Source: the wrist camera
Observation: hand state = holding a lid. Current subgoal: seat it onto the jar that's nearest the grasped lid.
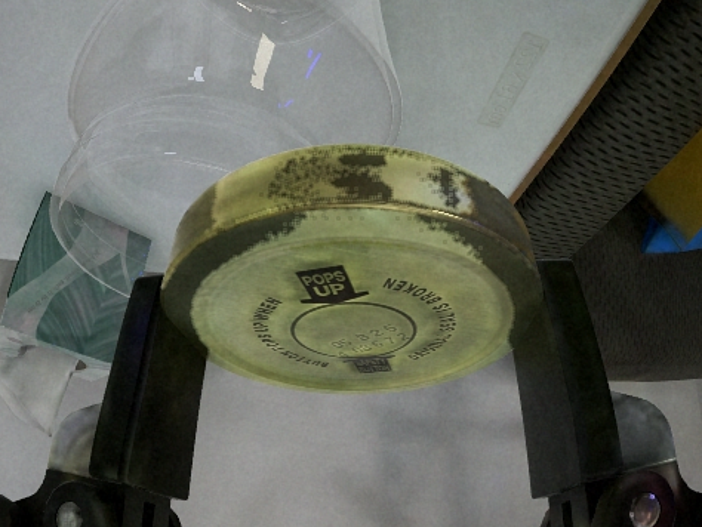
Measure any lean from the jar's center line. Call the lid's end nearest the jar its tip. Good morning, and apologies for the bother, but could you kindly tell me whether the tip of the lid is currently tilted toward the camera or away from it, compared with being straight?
Away
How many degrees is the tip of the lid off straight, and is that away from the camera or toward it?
6.2°, away from the camera
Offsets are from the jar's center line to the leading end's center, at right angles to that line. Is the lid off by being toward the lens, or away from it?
Toward the lens, 6.9 mm.
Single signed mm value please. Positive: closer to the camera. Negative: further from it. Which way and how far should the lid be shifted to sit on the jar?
-6.9
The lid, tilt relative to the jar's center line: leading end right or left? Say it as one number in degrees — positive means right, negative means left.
1.0
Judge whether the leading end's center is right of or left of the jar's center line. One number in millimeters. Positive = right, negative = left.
31.3
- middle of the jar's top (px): x=190, y=261
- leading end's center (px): x=351, y=284
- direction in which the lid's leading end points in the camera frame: [0.02, -0.85, 0.53]
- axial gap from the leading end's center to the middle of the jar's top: 4.6 mm
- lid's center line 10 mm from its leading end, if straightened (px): x=351, y=335
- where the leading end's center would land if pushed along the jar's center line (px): x=352, y=262
